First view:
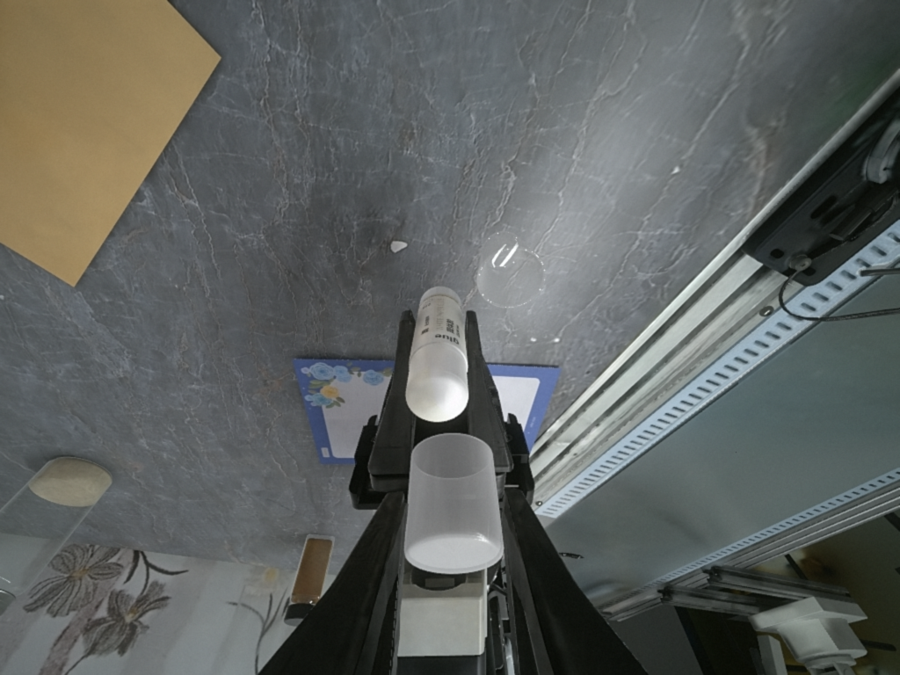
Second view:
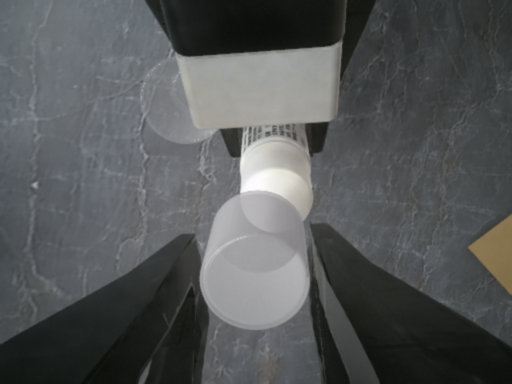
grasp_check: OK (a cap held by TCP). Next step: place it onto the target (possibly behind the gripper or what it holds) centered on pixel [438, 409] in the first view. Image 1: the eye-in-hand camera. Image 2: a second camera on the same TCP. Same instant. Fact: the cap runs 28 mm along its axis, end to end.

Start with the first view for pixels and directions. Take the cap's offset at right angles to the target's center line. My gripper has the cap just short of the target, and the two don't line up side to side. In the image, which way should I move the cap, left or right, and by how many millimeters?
Left, 4.4 mm
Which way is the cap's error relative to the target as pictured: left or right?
Right
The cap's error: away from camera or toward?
Toward the camera.
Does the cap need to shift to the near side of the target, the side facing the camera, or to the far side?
far
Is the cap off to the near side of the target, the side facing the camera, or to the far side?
near
